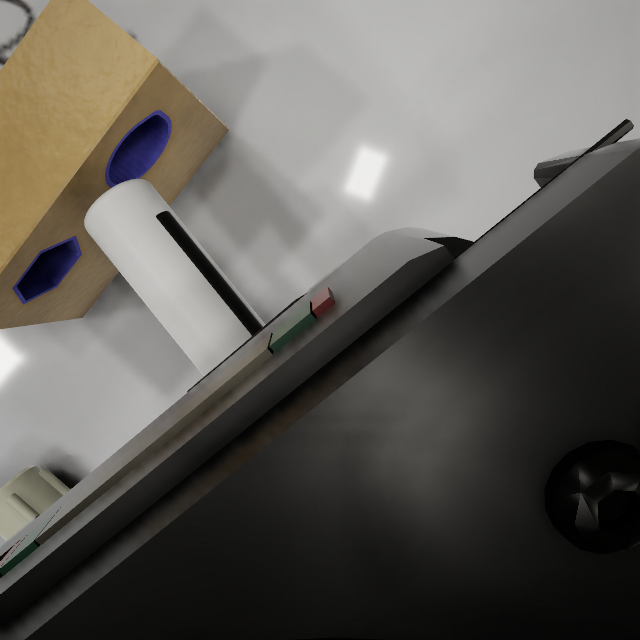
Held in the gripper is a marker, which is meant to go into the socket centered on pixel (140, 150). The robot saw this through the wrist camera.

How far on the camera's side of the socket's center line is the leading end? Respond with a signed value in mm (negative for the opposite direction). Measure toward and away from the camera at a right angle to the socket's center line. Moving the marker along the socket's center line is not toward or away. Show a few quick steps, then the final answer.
Leading end at (114, 201), socket at (140, 150)
Gap along the axis ≈ 5.9 mm
Pushed straight in, it lands at (94, 184)
Its miss has a component of 12.5 px towards the camera
Scale that way ≈ 2.06 px/mm
Offset = 12.5 / 2.06 = 6.1 mm
Answer: 6.1
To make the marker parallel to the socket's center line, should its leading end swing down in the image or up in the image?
down
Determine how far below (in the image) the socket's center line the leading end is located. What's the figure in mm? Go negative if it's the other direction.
12.3
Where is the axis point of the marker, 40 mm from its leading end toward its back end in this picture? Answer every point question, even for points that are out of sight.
(231, 345)
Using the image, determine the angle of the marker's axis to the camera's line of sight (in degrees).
68 deg
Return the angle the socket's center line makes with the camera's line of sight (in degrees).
66 deg
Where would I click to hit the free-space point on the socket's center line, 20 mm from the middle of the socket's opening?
(206, 207)
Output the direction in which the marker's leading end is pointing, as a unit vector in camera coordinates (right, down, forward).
[-0.63, -0.77, 0.03]
